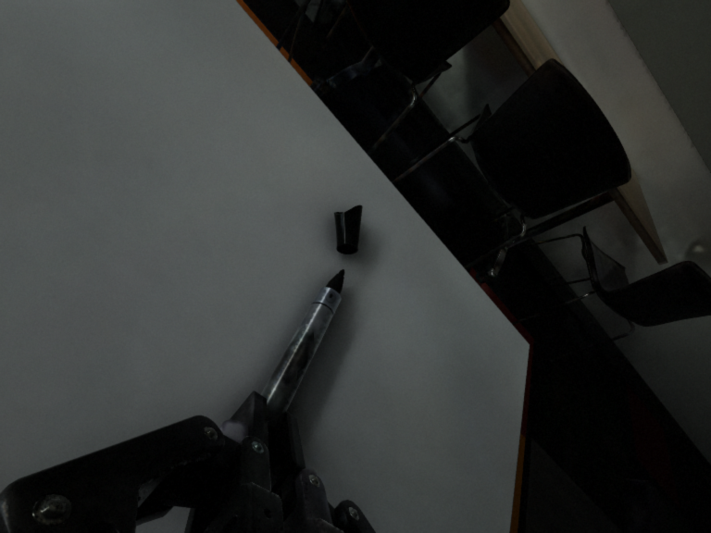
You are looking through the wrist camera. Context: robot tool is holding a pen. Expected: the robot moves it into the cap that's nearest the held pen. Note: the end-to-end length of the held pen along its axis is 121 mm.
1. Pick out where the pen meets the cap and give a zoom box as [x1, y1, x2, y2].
[310, 220, 410, 320]
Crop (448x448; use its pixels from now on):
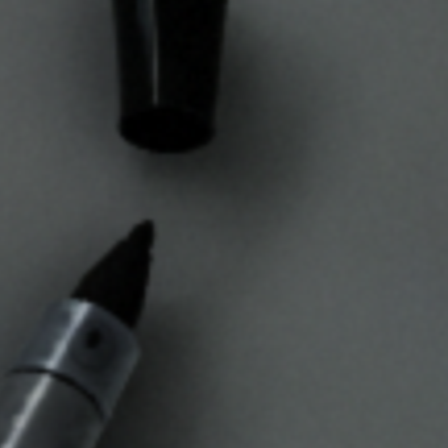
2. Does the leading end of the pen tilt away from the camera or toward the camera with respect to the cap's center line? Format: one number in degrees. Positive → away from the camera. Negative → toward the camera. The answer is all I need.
14
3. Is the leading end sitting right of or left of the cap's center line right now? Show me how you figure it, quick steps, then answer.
Leading end at [149, 221], cap at [166, 129]
Gap along the axis ≈ 16.6 mm
Pushed straight in, it lands at [155, 129]
Its miss has a component of 10.7 px left
Scale that way ≈ 6.24 px/mm
Offset = 10.7 / 6.24 = 1.7 mm
Answer: left
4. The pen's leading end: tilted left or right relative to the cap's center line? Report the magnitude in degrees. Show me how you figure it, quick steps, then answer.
Leading end at [149, 221]
30 mm back along its center line: [72, 368]
If it were straight, that would be at [138, 405]
The difference has a component of 67.0 px left
At about 6.97 px/mm, that's 67.0 / 6.97 = 9.6 mm
Its rear end leans asin(9.6 / 30) = 19° that way, so its leading end points right
Answer: right, 19 degrees
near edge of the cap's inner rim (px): [168, 107]
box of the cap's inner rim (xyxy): [124, 107, 208, 150]
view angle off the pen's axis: 52 degrees
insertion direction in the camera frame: [0.04, -0.89, 0.46]
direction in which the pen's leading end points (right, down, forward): [0.34, -0.69, 0.64]
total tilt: 23 degrees
